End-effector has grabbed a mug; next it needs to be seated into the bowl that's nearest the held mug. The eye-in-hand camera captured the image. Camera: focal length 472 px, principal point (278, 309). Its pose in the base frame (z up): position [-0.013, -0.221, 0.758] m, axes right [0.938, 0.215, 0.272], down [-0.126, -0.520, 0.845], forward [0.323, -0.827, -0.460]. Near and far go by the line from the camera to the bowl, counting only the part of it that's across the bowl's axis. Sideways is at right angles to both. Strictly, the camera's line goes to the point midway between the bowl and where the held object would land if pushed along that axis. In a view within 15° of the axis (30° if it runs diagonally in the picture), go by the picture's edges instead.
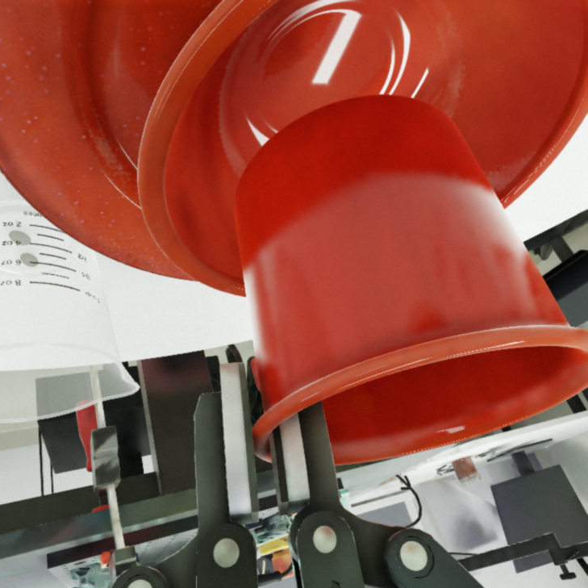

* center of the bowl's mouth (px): (372, 176)
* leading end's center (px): (346, 193)
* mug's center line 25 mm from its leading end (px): (365, 250)
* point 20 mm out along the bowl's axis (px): (393, 218)
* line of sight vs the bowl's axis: 52.5°
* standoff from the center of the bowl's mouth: 7.1 mm
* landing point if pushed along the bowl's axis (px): (340, 179)
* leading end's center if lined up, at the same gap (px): (379, 191)
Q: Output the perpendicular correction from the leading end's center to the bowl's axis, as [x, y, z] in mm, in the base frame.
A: [12.8, 0.4, 0.0]
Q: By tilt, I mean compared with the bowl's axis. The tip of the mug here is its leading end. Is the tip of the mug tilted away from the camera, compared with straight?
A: Yes
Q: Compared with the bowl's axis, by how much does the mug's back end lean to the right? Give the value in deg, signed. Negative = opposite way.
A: -4.7
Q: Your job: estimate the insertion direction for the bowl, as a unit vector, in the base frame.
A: [0.00, 0.00, -1.00]
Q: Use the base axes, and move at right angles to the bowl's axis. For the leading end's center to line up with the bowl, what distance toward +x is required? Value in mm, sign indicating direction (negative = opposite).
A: 12.8
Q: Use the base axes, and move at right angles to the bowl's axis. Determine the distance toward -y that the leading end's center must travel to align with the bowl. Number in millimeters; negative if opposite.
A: -0.4
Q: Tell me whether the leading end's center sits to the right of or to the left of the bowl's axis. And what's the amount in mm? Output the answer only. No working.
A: left, 10.3 mm
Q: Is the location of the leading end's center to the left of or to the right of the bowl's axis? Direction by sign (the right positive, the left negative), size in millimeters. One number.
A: -10.3
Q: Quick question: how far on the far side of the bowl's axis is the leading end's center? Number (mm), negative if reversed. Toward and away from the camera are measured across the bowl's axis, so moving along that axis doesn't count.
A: -7.7
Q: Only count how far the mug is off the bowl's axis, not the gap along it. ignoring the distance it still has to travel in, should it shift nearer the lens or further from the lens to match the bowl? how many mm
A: further from the lens, 7.7 mm
